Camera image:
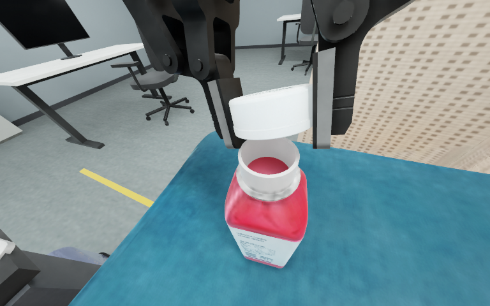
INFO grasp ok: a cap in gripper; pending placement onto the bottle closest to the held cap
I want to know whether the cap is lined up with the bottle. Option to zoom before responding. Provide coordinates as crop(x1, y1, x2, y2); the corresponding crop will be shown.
crop(210, 90, 350, 230)
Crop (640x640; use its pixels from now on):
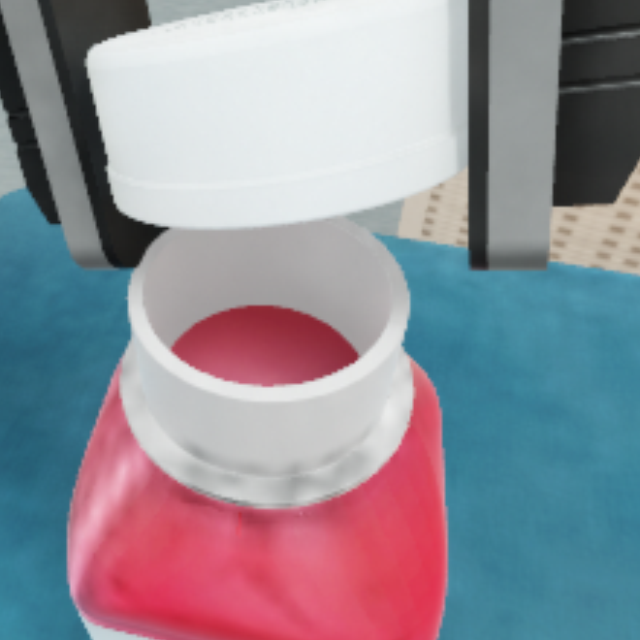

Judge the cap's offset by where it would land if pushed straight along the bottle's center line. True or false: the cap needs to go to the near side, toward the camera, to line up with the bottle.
True

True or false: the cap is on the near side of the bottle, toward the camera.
False

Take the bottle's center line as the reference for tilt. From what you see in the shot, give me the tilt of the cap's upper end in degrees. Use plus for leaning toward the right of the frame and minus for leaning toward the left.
-9°

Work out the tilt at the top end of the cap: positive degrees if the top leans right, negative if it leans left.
-9°

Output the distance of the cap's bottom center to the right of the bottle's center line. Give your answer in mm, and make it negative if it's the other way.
2.0

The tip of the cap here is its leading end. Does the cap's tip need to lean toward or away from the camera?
It needs to lean away from the camera.

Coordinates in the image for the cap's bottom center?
(285, 165)

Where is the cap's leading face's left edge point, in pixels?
(119, 190)

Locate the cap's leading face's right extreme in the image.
(474, 138)

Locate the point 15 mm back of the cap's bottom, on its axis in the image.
(269, 28)

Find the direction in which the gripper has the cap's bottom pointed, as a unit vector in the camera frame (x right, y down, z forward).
[0.19, 0.90, 0.39]

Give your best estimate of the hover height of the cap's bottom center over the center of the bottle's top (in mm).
13.0 mm

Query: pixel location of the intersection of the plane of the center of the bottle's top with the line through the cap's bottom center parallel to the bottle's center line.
(281, 249)
